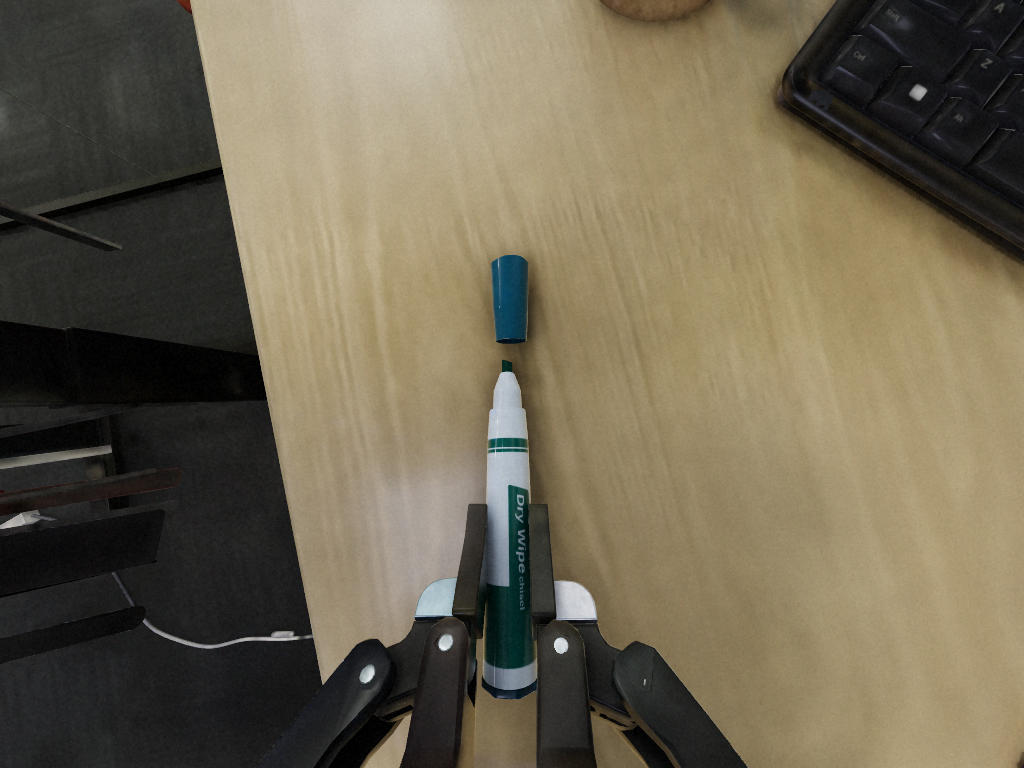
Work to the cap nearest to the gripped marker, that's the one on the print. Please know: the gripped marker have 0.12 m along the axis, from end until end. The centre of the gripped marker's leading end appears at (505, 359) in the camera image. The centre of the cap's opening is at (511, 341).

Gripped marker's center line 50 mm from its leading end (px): (507, 471)
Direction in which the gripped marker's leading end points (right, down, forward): [-0.01, -0.95, 0.30]
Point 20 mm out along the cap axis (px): (512, 385)
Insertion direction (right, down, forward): [-0.03, -1.00, 0.05]
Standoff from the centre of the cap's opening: 7.4 mm
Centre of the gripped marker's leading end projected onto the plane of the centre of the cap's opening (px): (505, 343)
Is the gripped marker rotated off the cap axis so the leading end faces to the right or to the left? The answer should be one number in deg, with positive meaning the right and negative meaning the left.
0.7
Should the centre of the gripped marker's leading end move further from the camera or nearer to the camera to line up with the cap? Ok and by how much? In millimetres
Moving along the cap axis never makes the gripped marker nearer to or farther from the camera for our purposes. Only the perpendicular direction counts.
Can't tell exactly from this view: somewhere between 7.0 mm nearer and 4.0 mm further. A closer look or another angle would help.
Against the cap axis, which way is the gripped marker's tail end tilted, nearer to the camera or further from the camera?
Nearer
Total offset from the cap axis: 5.5 mm
